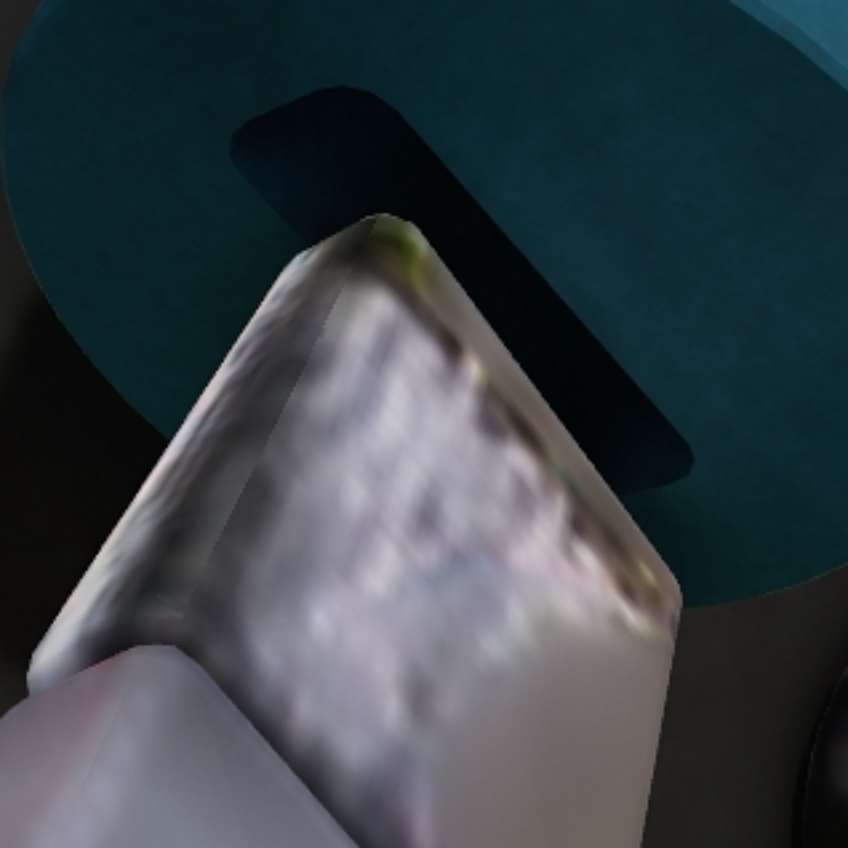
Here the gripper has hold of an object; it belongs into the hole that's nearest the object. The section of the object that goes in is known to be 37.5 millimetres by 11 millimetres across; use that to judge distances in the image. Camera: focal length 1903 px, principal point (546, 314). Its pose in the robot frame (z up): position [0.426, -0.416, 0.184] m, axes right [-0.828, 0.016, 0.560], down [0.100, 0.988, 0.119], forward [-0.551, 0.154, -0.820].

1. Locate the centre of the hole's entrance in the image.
(472, 313)
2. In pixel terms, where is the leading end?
(498, 426)
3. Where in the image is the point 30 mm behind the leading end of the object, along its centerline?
(397, 709)
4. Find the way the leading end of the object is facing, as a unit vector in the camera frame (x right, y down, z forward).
[0.17, -0.48, 0.86]
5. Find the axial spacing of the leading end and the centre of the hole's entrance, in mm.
4.2 mm
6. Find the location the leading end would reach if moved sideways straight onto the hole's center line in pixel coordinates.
(454, 358)
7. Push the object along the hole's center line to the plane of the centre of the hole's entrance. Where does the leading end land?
(514, 381)
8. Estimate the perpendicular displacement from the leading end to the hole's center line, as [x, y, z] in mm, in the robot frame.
[4.2, -5.5, 1.3]
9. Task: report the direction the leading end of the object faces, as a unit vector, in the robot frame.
[-0.66, -0.34, -0.67]
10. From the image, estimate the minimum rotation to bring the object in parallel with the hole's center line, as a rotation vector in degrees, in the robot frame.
[-14, 7, 11]
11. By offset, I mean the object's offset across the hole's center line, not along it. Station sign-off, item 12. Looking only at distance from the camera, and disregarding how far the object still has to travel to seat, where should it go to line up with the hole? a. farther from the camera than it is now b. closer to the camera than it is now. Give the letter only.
b
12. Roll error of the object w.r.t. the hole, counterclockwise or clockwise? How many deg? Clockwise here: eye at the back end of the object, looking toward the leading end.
Counterclockwise, 1°
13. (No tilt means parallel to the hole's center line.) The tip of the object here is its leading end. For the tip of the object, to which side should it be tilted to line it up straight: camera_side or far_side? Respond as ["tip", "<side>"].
["tip", "camera_side"]
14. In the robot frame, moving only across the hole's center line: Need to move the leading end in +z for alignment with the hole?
Yes
